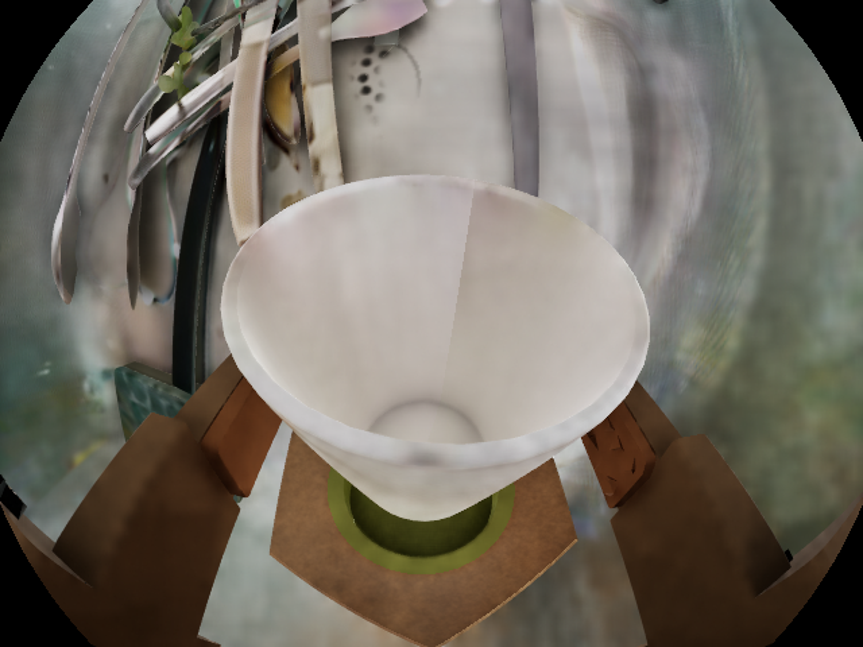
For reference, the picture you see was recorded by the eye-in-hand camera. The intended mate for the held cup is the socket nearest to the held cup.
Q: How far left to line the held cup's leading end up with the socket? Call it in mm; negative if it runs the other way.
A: 0.6

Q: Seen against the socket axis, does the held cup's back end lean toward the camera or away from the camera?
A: toward

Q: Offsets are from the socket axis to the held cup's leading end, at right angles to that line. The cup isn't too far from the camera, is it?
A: Yes, it is.

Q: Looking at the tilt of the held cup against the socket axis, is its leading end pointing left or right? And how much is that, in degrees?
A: left, 1.5°

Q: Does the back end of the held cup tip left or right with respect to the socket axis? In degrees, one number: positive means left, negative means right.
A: -1.5
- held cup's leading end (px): (423, 455)
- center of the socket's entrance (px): (421, 482)
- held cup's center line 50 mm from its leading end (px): (431, 360)
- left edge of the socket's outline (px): (343, 478)
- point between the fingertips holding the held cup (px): (431, 350)
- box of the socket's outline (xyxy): [343, 420, 498, 556]
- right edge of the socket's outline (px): (498, 480)
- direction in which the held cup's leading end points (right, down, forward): [-0.05, 0.71, 0.71]
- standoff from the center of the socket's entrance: 5.7 mm
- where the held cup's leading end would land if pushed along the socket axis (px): (423, 463)
